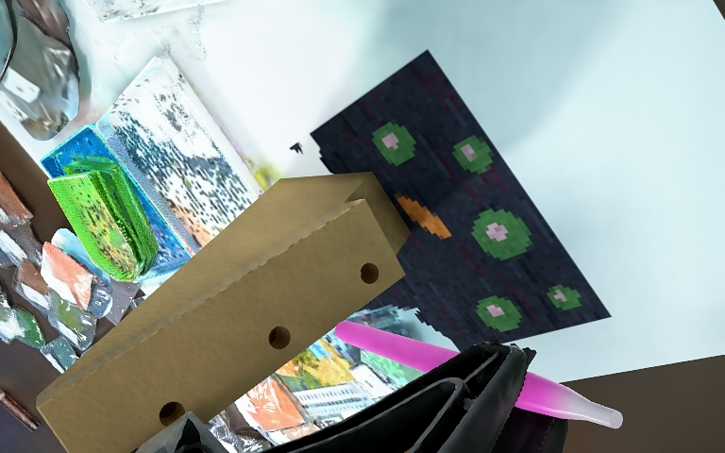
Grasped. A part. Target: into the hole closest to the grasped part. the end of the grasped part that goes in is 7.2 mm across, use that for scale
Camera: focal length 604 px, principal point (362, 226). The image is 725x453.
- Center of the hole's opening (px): (279, 337)
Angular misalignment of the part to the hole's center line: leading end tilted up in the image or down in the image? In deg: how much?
3.3° up
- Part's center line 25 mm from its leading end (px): (372, 339)
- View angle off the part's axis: 22.4°
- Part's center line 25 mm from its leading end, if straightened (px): (378, 336)
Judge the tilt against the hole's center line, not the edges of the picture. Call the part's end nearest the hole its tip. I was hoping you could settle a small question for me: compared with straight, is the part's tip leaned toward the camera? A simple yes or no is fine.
No
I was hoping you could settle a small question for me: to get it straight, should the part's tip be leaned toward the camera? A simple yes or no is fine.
Yes
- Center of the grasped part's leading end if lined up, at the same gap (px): (311, 345)
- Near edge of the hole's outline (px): (268, 335)
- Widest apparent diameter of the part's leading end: 19 px
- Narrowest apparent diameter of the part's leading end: 17 px
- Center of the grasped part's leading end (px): (343, 330)
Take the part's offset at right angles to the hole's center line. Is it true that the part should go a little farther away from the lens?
No
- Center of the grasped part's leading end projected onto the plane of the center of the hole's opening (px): (307, 324)
